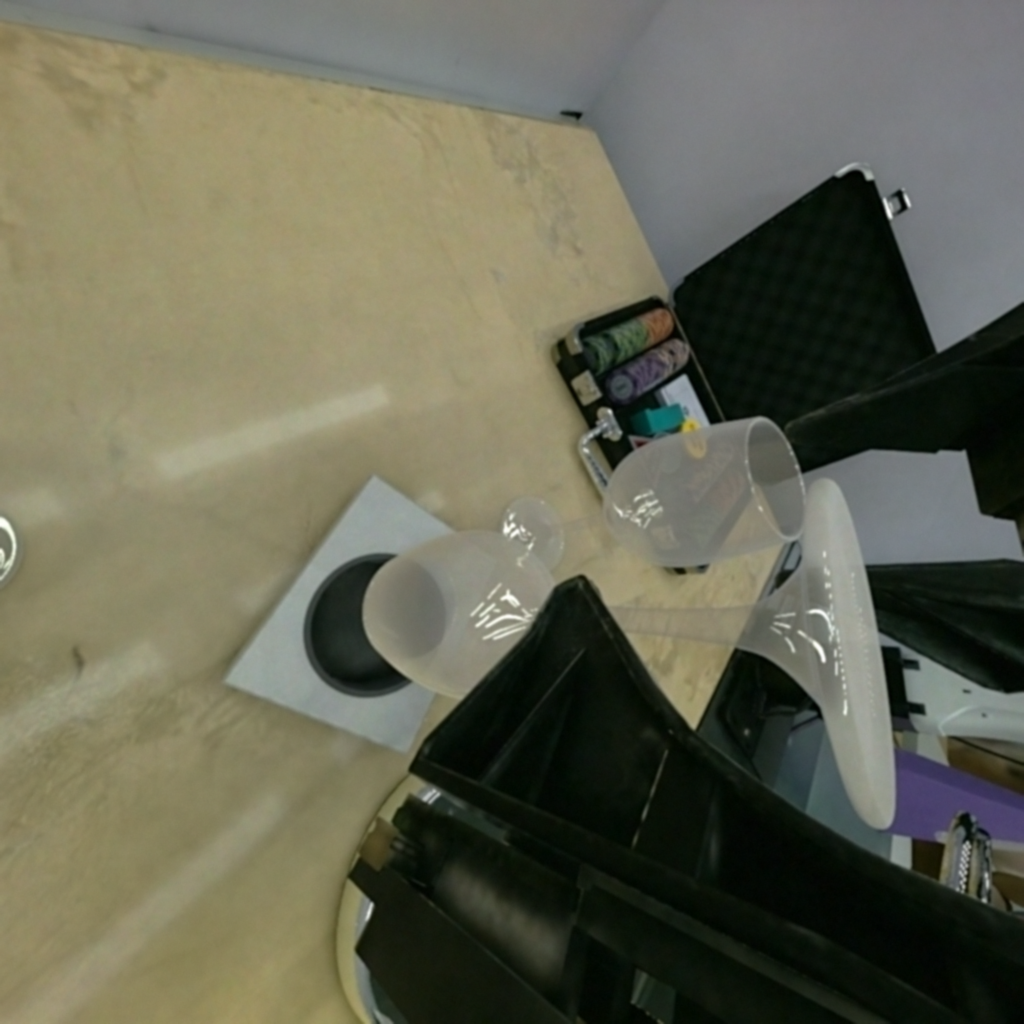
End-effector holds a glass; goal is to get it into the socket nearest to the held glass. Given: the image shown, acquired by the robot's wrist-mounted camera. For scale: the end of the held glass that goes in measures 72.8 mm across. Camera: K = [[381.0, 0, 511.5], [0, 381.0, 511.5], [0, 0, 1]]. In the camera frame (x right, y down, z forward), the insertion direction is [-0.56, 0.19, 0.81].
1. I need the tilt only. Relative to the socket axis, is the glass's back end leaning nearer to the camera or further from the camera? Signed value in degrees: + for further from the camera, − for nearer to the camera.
9
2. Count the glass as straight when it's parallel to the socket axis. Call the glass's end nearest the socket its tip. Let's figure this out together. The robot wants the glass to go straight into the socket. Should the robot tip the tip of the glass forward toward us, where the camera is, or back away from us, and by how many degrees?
Back away from us, 9 degrees.
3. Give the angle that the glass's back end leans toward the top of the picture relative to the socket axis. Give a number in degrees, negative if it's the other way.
0
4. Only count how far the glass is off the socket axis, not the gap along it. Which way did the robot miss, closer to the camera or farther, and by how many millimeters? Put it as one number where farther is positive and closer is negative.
+14.9 mm
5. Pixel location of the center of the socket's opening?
(381, 622)
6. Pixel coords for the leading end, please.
(414, 606)
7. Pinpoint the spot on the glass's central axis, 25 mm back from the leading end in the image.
(437, 607)
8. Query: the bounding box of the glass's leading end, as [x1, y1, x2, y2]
[362, 553, 457, 662]
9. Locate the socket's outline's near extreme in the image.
(311, 617)
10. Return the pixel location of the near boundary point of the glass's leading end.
(363, 601)
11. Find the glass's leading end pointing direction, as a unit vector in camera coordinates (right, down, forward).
[-0.69, 0.15, 0.71]
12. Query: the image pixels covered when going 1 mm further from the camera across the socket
1.7
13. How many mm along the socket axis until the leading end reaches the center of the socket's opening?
9.3 mm
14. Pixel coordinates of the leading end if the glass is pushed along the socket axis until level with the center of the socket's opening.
(409, 606)
